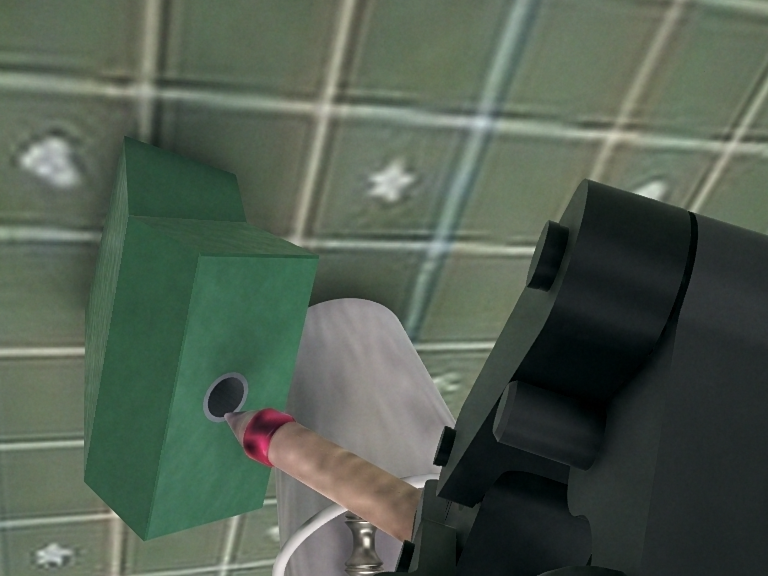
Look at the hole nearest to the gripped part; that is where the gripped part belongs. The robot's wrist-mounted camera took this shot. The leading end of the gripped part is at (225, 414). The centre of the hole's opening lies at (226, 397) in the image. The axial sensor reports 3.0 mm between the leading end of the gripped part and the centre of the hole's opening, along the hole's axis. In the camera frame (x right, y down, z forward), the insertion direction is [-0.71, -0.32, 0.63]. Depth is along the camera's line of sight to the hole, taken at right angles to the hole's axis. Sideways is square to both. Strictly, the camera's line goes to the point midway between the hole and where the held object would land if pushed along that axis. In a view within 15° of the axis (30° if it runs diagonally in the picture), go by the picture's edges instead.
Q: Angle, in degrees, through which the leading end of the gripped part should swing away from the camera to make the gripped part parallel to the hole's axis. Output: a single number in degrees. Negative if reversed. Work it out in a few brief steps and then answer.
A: Leading end at (225, 414)
50 mm back along its center line: (393, 507)
If it were straight, that would be at (374, 522)
The difference has a component of 9.6 px farther from the camera
At about 2.61 px/mm, that's 9.6 / 2.61 = 3.7 mm
Its rear end leans asin(3.7 / 50) = 4° that way, so its leading end points closer to the camera
=> +4

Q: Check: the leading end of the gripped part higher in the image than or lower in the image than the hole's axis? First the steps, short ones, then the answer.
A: Leading end at (225, 414), hole at (226, 397)
Gap along the axis ≈ 3.0 mm
Pushed straight in, it lands at (218, 409)
Its miss has a component of 14.5 px down in the image
Scale that way ≈ 4.3 px/mm
Offset = 14.5 / 4.3 = 3.4 mm
=> Lower

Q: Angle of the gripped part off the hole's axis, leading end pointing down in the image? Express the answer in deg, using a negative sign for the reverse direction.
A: +5

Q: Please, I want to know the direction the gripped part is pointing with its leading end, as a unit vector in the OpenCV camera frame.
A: [-0.79, -0.29, 0.55]
